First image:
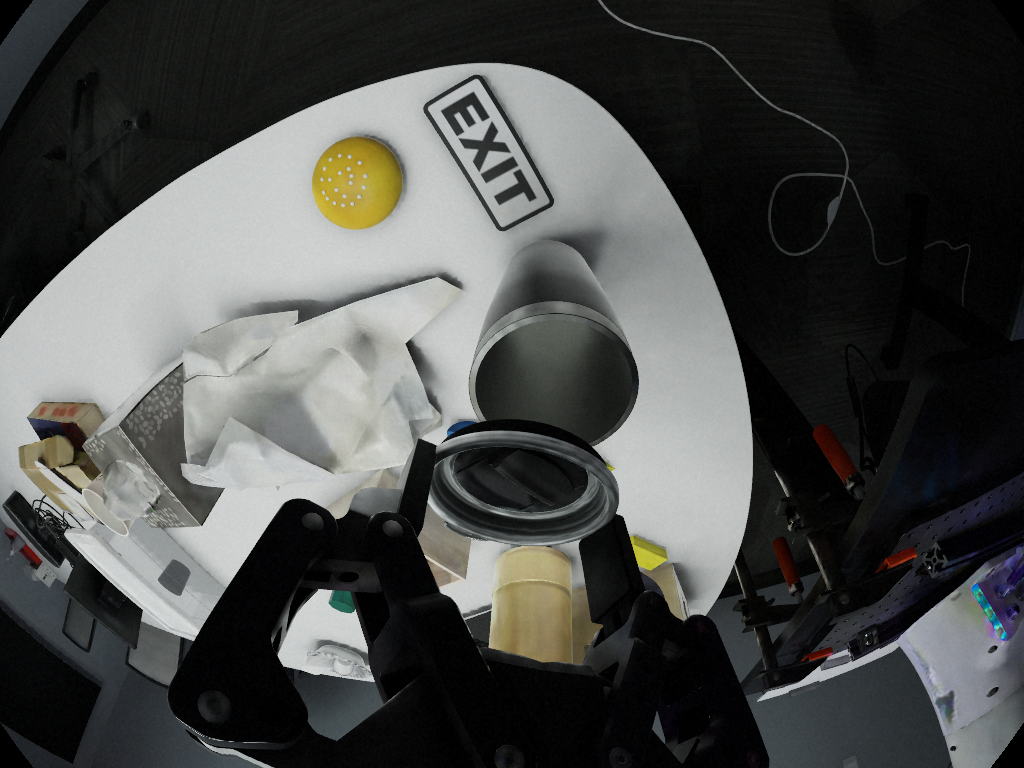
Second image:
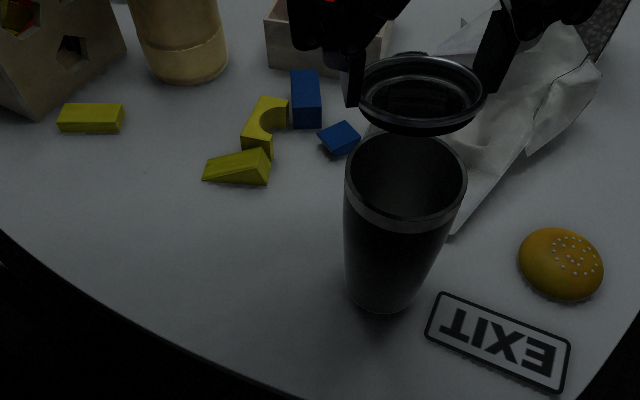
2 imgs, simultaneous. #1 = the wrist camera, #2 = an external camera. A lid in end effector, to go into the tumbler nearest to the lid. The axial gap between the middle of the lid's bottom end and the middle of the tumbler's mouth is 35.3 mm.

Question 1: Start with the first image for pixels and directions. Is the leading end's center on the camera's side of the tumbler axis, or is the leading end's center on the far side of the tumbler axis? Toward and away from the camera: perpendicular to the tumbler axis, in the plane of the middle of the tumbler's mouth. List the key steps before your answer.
The first image: leading end at (520, 475), tumbler at (554, 392)
The second image: leading end at (416, 104), tumbler at (406, 171)
Let g be the gap along the axis, d the offset away from the first image's camera, and s the offset to the right in the first image
s ≈ -12.8 mm
In the first image it looks 29.8 mm out along the axis: 0.57 g + 0.82 d + 0.05 s = 29.8
In the second image it looks -2.4 mm across the axis (right is positive): -0.8 d - 0.6 s = -2.4
Solving: g = 35.3 mm, d = 12.6 mm
Answer: far side

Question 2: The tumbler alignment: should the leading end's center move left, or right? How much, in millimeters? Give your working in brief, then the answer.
Leading end at (520, 475), tumbler at (554, 392)
Gap along the axis ≈ 35.3 mm
Pushed straight in, it lands at (523, 416)
Its miss has a component of 30.5 px left
Scale that way ≈ 2.38 px/mm
Offset = 30.5 / 2.38 = 12.8 mm
Answer: 12.8 mm right

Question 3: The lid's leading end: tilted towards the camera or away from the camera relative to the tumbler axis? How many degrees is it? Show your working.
Leading end at (520, 475)
10 mm back along its center line: (517, 499)
If it were straight, that would be at (519, 496)
The difference has a component of 3.2 px away from the camera
At about 1.87 px/mm, that's 3.2 / 1.87 = 1.7 mm
Its rear end leans asin(1.7 / 10) = 10° that way, so its leading end points towards the camera
Answer: 10° towards

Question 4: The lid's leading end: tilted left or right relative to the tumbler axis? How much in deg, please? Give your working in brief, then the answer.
Leading end at (520, 475)
10 mm back along its center line: (517, 499)
If it were straight, that would be at (519, 496)
The difference has a component of 2.4 px left
At about 2.86 px/mm, that's 2.4 / 2.86 = 0.8 mm
Its rear end leans asin(0.8 / 10) = 5° that way, so its leading end points right
Answer: 5° right
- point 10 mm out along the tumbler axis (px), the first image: (554, 406)
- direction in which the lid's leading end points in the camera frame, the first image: [0.13, -0.68, 0.72]
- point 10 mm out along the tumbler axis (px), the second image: (408, 159)
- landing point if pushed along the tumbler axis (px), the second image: (407, 148)
